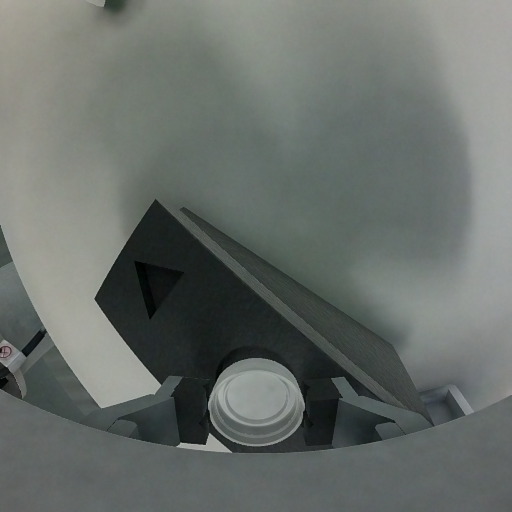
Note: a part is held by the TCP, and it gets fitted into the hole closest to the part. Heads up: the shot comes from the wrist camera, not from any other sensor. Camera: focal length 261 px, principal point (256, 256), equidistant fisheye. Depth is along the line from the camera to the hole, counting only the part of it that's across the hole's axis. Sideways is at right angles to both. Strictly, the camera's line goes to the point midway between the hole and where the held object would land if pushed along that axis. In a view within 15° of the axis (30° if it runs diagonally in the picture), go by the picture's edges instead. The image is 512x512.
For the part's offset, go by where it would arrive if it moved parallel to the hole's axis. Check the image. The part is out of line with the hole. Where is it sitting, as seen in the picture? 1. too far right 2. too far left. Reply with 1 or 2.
1
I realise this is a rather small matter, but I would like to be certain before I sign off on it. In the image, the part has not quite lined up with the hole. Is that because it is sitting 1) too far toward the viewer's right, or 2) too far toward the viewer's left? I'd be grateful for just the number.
1
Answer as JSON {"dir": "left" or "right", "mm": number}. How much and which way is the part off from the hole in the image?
{"dir": "right", "mm": 2.8}
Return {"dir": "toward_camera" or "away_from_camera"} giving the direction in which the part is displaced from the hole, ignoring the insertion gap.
{"dir": "away_from_camera"}
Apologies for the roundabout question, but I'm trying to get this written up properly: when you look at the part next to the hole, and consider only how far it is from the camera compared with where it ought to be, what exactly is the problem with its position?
It's too far from the camera
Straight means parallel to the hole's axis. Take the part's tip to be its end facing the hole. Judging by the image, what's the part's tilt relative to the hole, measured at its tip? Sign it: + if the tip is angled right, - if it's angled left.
-15°
